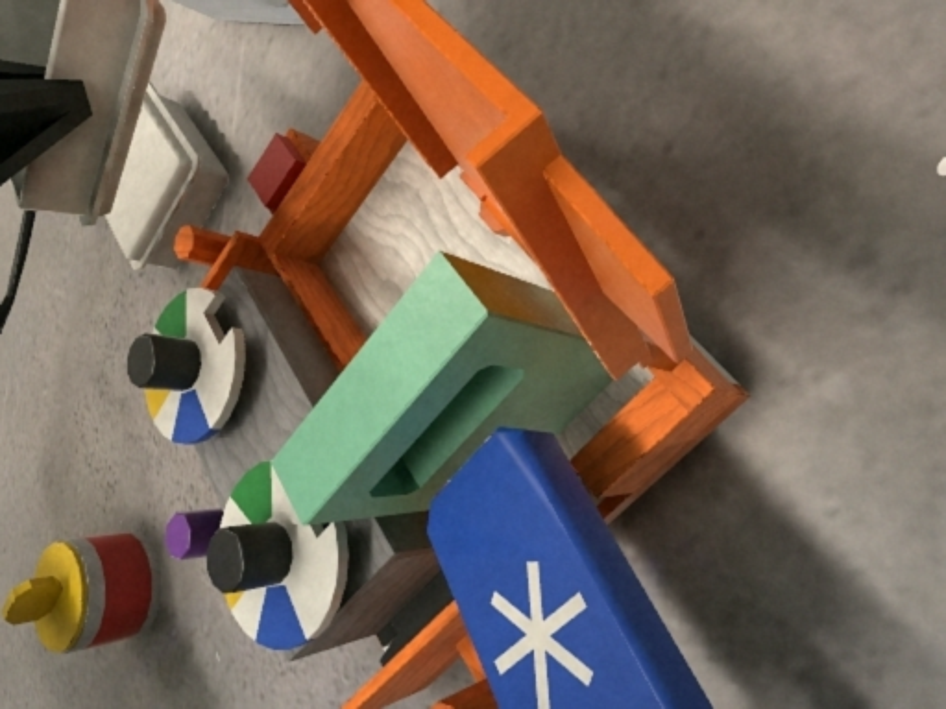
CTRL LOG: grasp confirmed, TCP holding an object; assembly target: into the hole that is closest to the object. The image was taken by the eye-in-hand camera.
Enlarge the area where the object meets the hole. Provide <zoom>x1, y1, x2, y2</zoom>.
<zoom>290, 229, 770, 709</zoom>
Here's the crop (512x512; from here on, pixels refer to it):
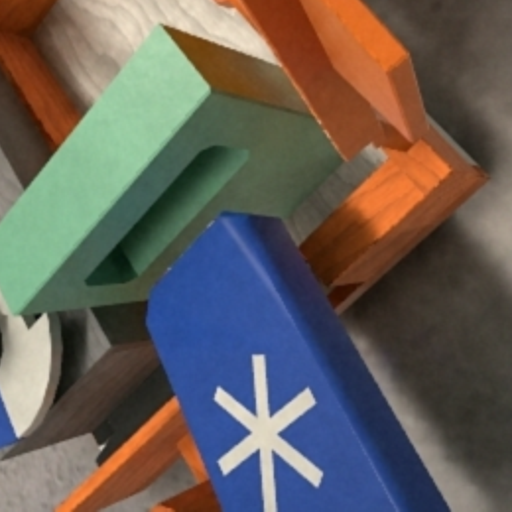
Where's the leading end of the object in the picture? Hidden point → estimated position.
(200, 251)
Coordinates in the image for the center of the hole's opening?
(166, 219)
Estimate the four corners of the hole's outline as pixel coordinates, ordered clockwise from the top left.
(207, 143), (255, 151), (133, 282), (78, 287)
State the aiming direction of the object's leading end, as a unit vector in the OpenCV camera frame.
[-0.39, -0.72, 0.57]
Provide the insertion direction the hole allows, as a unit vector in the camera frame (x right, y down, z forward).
[-0.53, -0.71, 0.47]
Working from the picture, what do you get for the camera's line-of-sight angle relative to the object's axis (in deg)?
64°
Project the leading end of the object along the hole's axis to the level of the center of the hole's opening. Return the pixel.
(182, 225)
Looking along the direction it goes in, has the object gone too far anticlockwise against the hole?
Yes
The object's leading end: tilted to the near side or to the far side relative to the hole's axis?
far side
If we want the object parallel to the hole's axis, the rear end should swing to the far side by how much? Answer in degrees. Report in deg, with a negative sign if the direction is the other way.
6
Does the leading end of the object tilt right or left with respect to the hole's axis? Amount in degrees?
right, 7°
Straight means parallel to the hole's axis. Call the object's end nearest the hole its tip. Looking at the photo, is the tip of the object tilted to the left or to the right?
To the right.
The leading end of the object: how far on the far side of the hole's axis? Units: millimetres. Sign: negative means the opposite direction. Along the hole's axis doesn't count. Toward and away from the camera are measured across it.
7.8
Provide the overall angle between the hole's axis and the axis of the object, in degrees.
10°
